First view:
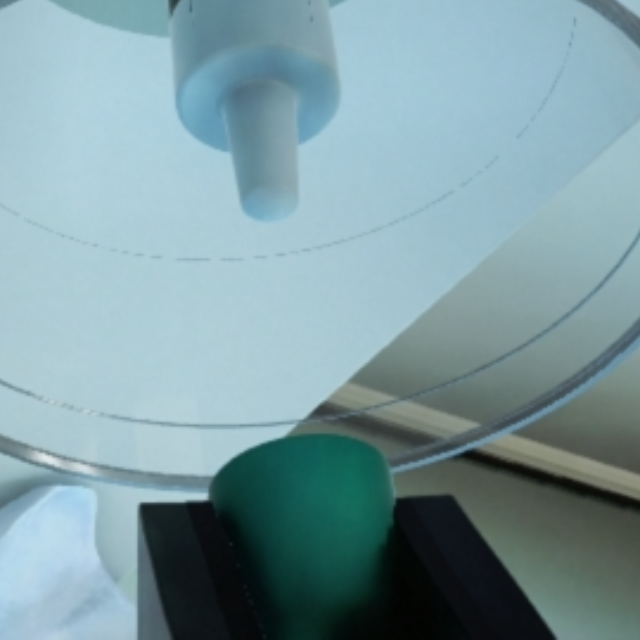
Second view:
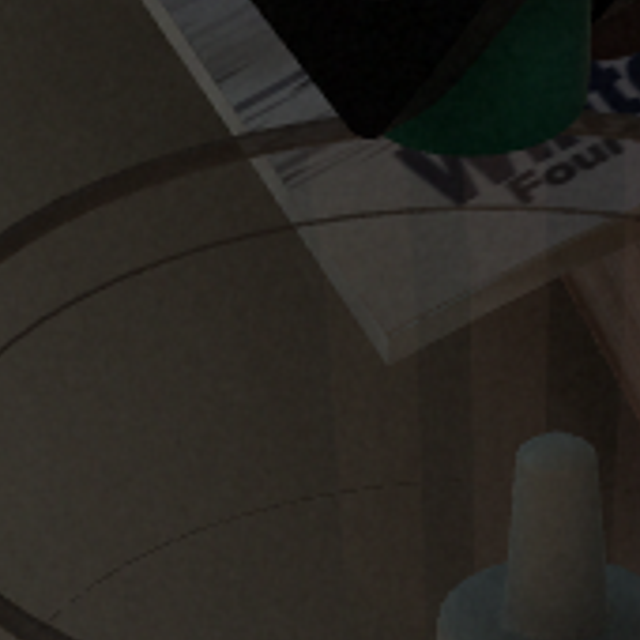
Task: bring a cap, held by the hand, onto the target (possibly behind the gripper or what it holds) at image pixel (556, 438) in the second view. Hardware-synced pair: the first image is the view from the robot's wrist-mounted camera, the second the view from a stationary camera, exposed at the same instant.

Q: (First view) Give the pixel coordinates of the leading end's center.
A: (296, 477)
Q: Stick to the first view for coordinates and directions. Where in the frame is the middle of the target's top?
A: (271, 214)
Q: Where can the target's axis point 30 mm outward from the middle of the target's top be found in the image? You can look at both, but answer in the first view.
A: (304, 472)
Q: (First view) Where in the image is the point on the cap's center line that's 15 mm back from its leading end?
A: (314, 627)
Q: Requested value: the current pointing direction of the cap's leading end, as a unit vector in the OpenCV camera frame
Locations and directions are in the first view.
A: [0.01, -0.74, 0.68]
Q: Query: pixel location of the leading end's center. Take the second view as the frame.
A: (472, 104)
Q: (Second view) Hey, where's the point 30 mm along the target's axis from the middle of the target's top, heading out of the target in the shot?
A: (558, 85)
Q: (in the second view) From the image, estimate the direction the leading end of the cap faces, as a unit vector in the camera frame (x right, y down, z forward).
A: [0.06, 0.88, 0.47]
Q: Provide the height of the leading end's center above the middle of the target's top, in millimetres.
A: 26 mm
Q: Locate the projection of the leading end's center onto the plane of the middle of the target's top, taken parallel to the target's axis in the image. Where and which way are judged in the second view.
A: (473, 403)
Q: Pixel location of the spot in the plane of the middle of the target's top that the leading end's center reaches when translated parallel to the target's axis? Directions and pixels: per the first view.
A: (270, 263)
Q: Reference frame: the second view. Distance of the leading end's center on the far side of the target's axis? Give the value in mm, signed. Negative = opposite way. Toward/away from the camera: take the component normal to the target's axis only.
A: 5
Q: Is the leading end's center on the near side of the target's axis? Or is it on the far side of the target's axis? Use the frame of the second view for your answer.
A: Far side
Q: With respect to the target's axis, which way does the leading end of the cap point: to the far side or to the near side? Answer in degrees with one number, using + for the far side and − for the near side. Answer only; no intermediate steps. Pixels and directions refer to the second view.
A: -1
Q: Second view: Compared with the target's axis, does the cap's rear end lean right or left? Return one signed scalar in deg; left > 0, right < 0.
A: 1
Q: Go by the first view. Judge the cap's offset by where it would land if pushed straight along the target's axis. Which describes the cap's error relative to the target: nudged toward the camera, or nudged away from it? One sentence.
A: It's nudged away from the camera.
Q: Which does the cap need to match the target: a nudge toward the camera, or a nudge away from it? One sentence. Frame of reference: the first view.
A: It needs a nudge toward the camera.
